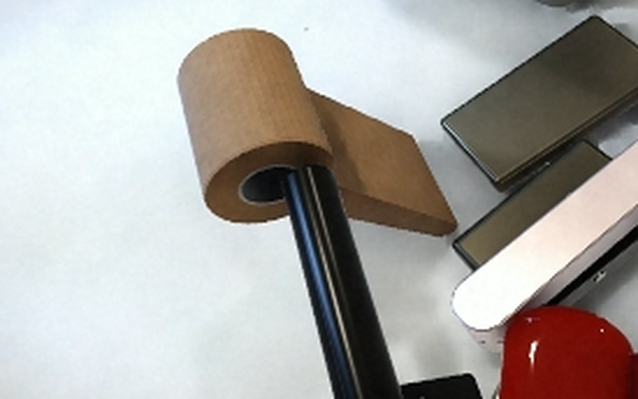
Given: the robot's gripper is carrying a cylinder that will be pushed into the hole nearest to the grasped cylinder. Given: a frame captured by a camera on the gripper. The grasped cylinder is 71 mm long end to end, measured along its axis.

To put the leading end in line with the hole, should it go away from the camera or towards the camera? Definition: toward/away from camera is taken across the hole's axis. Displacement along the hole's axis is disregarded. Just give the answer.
Away

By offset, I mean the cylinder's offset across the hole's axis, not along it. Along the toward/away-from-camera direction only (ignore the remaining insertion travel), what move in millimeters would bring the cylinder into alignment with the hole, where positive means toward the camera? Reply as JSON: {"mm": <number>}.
{"mm": -3.4}

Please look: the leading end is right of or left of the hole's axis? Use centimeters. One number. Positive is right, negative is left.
+0.61

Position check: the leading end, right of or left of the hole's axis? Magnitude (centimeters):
Right, 0.61 cm

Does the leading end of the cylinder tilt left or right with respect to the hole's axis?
Right

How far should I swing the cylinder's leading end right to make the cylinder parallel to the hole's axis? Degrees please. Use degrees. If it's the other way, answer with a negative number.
-4

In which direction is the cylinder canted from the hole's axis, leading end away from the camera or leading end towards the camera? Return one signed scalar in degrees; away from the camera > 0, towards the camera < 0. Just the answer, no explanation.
-4

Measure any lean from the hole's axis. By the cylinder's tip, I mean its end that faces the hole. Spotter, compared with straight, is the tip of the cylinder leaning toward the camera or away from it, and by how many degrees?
Toward the camera, 4°

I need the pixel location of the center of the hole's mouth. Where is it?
(271, 185)

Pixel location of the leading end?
(307, 177)

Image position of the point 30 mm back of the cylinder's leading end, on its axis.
(357, 359)

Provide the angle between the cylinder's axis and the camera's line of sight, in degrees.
60°

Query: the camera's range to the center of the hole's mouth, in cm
10.8 cm

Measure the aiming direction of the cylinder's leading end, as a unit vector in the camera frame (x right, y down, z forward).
[-0.21, -0.81, 0.55]

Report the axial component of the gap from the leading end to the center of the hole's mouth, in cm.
0.30 cm

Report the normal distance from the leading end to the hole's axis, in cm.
0.70 cm
